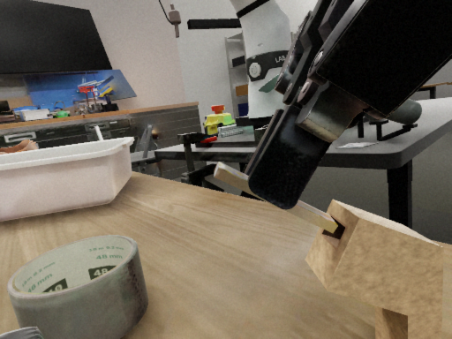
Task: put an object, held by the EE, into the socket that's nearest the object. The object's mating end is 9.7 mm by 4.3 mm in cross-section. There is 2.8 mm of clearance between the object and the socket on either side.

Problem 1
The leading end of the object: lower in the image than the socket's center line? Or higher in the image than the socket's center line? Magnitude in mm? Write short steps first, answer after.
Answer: Leading end at (332,224), socket at (333,230)
Gap along the axis ≈ 3.7 mm
Pushed straight in, it lands at (339,226)
Its miss has a component of 6.0 px up in the image
Scale that way ≈ 2.23 px/mm
Offset = 6.0 / 2.23 = 2.7 mm
Answer: higher, 2.7 mm

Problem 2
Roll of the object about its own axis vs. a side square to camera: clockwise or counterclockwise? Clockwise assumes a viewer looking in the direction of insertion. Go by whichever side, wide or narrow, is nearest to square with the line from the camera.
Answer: clockwise

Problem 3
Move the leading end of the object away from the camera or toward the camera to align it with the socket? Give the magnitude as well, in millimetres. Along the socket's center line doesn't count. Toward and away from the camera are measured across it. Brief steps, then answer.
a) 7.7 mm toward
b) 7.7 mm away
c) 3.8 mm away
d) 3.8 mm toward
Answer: Leading end at (332,224), socket at (333,230)
Gap along the axis ≈ 3.7 mm
Pushed straight in, it lands at (339,226)
Its miss has a component of 4.7 px toward the camera
Scale that way ≈ 1.25 px/mm
Offset = 4.7 / 1.25 = 3.8 mm
Answer: c

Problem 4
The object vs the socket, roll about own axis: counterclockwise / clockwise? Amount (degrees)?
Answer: clockwise, 9°
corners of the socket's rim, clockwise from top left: (330,215), (345,227), (336,247), (322,233)
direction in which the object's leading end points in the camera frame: [0.90, 0.43, 0.12]
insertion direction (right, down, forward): [0.93, 0.33, 0.15]
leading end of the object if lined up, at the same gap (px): (326,228)
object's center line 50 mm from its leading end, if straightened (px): (227,187)
